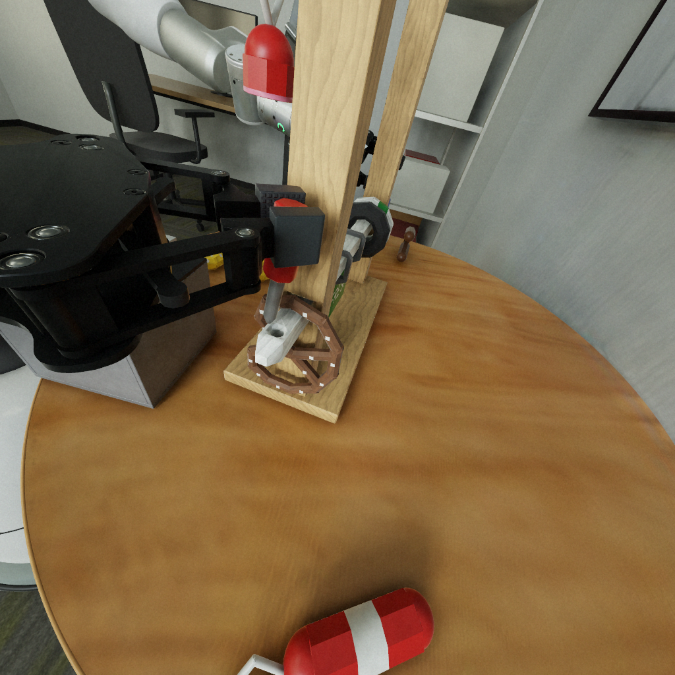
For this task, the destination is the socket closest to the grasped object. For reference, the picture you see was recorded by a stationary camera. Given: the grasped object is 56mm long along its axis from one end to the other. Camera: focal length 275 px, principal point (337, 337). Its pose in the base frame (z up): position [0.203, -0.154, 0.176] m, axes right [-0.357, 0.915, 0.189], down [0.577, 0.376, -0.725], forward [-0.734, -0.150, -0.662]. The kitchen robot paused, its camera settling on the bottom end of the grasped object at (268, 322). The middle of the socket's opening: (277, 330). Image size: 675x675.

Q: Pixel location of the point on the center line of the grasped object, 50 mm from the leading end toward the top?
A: (291, 221)

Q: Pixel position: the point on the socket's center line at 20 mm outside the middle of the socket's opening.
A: (279, 296)

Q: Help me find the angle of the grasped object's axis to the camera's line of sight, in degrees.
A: 50 deg

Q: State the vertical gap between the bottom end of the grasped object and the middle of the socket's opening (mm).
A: 3.5 mm

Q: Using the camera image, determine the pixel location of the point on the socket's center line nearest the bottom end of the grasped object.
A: (277, 324)

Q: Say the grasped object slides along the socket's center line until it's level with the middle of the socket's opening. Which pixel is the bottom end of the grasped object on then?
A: (268, 327)

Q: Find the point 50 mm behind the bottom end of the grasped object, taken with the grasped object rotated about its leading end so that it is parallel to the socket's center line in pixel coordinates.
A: (271, 217)

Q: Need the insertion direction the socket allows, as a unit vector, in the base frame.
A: [0.00, 0.00, -1.00]

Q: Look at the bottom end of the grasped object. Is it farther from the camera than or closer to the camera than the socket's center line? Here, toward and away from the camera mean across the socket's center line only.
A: Farther

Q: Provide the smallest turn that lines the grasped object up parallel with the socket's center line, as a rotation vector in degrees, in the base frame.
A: [7, 4, 0]

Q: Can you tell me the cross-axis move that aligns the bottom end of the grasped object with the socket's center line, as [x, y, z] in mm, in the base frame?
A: [-0.8, 4.6, 0.0]

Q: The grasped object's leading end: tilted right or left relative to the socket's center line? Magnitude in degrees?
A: Left, 8 deg

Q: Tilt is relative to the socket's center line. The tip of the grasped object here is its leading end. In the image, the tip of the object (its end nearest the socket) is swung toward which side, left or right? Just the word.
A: left

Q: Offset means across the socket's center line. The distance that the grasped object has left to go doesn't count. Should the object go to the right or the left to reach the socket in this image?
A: The right

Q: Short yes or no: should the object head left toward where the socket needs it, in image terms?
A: No
